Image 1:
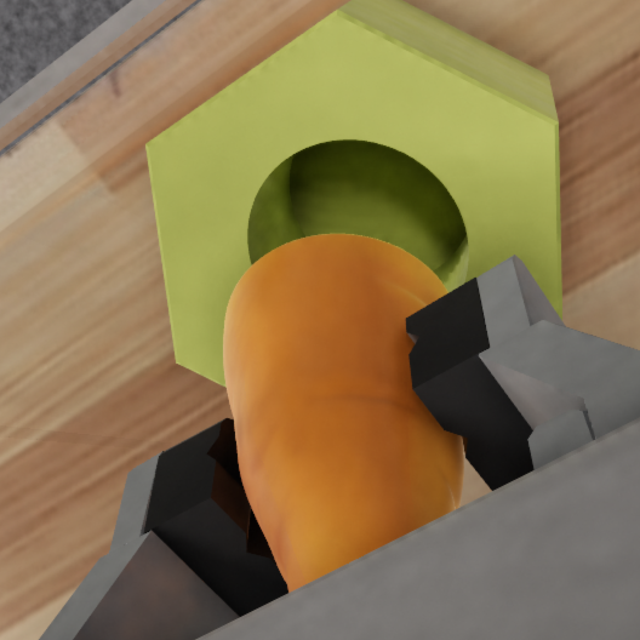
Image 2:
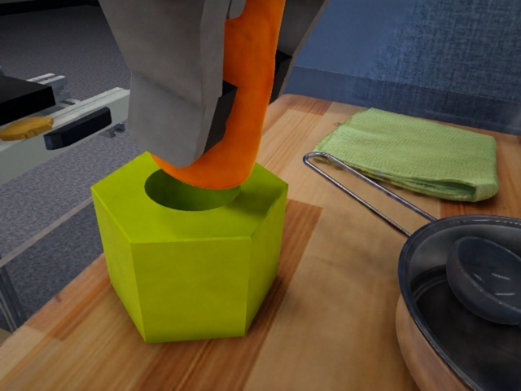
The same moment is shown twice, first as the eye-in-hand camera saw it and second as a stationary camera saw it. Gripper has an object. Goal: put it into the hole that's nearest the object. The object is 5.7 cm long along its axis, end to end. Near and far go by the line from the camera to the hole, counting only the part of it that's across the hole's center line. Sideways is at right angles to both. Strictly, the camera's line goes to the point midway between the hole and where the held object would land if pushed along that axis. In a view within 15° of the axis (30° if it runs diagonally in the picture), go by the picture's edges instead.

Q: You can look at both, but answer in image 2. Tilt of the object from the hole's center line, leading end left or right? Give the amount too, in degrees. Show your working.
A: Leading end at (201, 157)
30 mm back along its center line: (225, 64)
If it were straight, that would be at (199, 56)
The difference has a component of 25.5 px right
At about 3.85 px/mm, that's 25.5 / 3.85 = 6.6 mm
Its back end leans asin(6.6 / 30) = 13° that way, so its leading end points left
Answer: Left, 13°
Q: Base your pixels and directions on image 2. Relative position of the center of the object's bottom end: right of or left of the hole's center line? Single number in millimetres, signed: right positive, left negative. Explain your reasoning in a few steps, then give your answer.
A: Leading end at (201, 157), hole at (193, 184)
Gap along the axis ≈ 14.1 mm
Pushed straight in, it lands at (202, 195)
Its miss has a component of 8.7 px right
Scale that way ≈ 3.03 px/mm
Offset = 8.7 / 3.03 = 2.9 mm
Answer: 2.9
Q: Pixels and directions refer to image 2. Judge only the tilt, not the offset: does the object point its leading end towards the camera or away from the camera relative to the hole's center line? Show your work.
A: If it were straight, the object would be seen about 62° from end-on
It's seen about 55° from end-on
Its back end leans 62 - 55 = 7° towards the camera, so its leading end points away from the camera
Answer: Away
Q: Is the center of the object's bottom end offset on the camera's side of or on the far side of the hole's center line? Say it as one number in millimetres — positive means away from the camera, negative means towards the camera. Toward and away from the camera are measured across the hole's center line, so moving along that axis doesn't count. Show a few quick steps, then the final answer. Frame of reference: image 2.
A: Image 2: leading end at (201, 157), hole at (193, 184)
Image 1: leading end at (341, 333), hole at (356, 250)
Let g be the gap along the axis, d the offset away from image 2's camera, and s the offset to the right in image 2
s ≈ 2.9 mm
In image 2 it looks 8.3 mm out along the axis: 0.85 g + 0.53 d - 0.01 s = 8.3
In image 1 it looks 11.0 mm out along the axis: 0.31 g - 0.95 d + 0.04 s = 11.0
Solving: g = 14.1 mm, d = -6.9 mm
Answer: -6.9
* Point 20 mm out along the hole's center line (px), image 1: (336, 295)
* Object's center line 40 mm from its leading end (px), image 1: (347, 542)
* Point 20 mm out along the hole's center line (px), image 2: (191, 130)
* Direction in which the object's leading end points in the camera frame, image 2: [-0.30, 0.74, 0.60]
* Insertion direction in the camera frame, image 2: [-0.07, 0.83, 0.55]
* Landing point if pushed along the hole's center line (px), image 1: (354, 299)
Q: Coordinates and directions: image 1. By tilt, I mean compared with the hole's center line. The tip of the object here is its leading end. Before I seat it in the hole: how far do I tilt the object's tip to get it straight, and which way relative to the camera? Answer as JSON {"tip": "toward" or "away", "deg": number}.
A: {"tip": "away", "deg": 9}
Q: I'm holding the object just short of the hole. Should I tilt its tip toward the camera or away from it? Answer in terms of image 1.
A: Away from the camera.
